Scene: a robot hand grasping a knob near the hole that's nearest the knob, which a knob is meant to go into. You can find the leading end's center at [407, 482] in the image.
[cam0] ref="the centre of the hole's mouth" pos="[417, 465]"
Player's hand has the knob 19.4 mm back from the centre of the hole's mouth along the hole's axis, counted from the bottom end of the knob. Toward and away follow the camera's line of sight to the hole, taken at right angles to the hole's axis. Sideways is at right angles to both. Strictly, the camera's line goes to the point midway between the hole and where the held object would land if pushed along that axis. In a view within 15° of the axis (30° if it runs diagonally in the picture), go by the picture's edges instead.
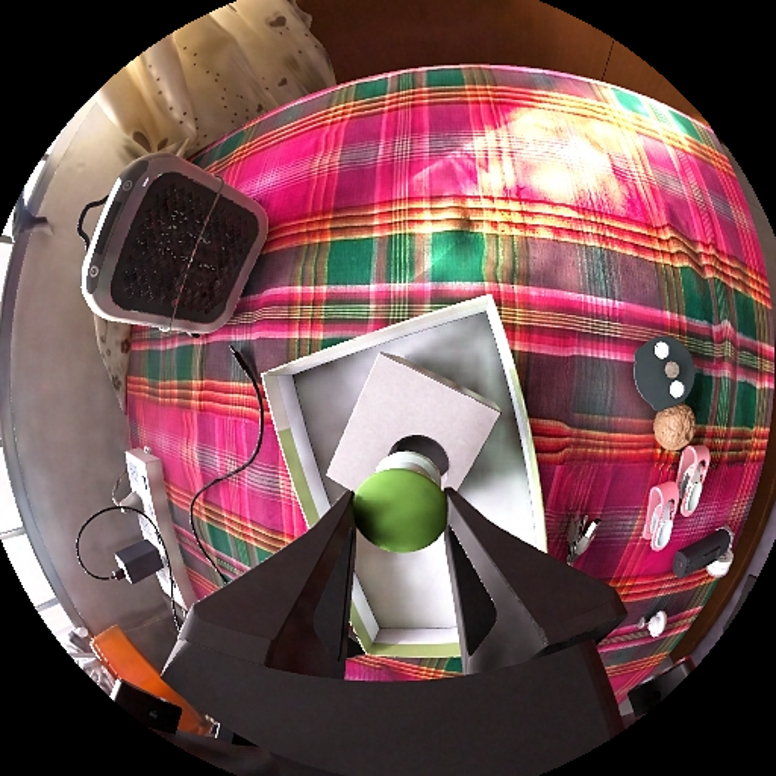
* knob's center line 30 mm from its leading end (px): [399, 514]
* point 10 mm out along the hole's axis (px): [413, 472]
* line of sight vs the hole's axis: 21°
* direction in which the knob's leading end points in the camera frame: [0.15, -0.07, 0.99]
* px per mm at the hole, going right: 1.9
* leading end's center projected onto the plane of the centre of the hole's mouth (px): [415, 469]
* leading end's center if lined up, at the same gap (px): [409, 478]

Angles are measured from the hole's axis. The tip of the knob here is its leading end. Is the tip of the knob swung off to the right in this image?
No.

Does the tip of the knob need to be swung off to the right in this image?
Yes.

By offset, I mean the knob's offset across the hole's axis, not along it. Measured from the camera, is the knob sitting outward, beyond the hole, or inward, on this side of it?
Outward

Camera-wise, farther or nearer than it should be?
Farther
